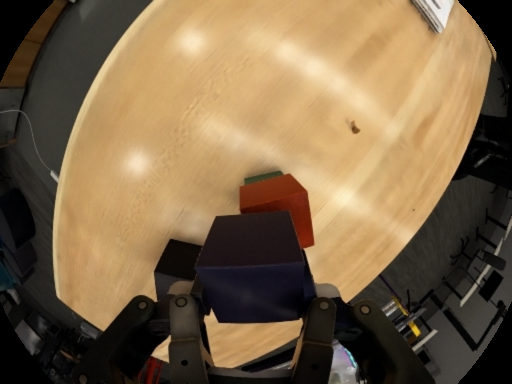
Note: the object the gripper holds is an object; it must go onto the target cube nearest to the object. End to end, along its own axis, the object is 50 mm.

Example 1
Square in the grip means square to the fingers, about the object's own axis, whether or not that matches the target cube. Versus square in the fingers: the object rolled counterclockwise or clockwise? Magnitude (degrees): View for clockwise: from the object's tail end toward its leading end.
Counterclockwise, 5.6 deg

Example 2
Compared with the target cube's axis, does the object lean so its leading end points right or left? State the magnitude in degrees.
Right, 6.3 deg

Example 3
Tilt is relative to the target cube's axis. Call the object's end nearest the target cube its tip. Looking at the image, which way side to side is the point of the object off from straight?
Right

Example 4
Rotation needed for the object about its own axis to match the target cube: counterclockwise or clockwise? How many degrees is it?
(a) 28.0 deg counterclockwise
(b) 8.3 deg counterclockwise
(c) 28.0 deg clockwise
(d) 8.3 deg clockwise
b

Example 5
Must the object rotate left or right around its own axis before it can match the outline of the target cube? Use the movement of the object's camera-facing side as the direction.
Left

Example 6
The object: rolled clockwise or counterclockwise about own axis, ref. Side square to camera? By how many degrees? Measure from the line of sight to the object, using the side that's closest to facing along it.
Counterclockwise, 7.6 deg
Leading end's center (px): (255, 243)
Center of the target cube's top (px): (280, 229)
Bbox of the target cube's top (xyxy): [238, 190, 315, 262]
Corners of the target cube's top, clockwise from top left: (238, 209), (308, 190), (315, 245), (256, 262)
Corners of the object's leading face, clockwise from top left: (215, 215), (289, 209), (290, 266), (228, 269)
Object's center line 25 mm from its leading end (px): (254, 267)
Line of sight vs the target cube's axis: 33.4 deg
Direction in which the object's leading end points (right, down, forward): [0.02, -0.36, 0.93]
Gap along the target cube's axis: 8.6 mm
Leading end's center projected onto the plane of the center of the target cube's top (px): (254, 237)
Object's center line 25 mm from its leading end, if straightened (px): (259, 267)
